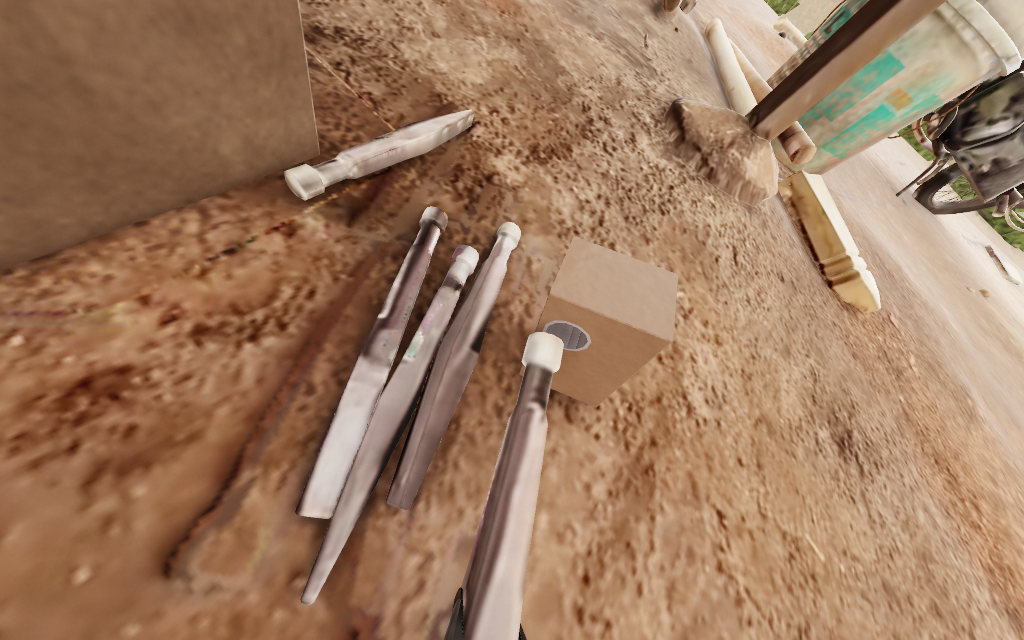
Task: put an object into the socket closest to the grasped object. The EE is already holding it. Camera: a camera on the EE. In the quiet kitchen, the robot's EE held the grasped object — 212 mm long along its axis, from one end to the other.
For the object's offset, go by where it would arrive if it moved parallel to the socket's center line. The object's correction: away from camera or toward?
Toward the camera.

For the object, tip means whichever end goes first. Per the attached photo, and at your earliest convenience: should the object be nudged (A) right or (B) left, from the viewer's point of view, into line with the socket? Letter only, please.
A

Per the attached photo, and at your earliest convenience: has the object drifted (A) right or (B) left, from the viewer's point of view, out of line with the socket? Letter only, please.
B

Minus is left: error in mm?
-10 mm

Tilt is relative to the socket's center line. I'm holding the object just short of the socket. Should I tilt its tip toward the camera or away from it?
Away from the camera.

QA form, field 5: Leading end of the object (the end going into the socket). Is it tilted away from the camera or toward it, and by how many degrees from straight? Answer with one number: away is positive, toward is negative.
-3.8°

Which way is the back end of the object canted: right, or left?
It's canted right.

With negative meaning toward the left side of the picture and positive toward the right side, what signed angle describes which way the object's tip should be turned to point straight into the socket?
+7.5°

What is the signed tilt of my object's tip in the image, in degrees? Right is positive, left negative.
-7.5°
